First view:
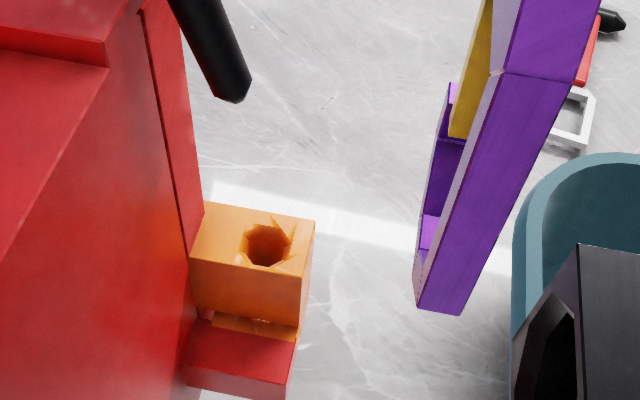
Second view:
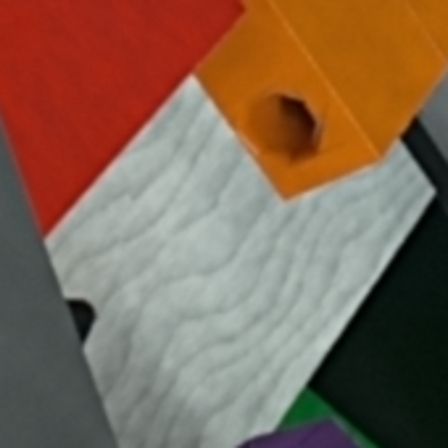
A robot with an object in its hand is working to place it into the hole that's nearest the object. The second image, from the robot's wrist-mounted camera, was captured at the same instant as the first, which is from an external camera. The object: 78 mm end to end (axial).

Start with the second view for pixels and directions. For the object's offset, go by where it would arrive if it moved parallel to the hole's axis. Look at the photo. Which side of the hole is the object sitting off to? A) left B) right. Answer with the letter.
A
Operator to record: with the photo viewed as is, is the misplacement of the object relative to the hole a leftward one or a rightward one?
Leftward
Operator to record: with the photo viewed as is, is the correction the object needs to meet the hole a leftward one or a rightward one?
Rightward
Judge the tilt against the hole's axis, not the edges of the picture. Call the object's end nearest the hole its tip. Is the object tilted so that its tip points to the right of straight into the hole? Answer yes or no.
yes
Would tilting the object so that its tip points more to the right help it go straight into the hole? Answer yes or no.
no
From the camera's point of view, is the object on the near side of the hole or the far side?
The near side.
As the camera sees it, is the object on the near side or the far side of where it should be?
the near side
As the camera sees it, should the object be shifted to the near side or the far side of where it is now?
the far side
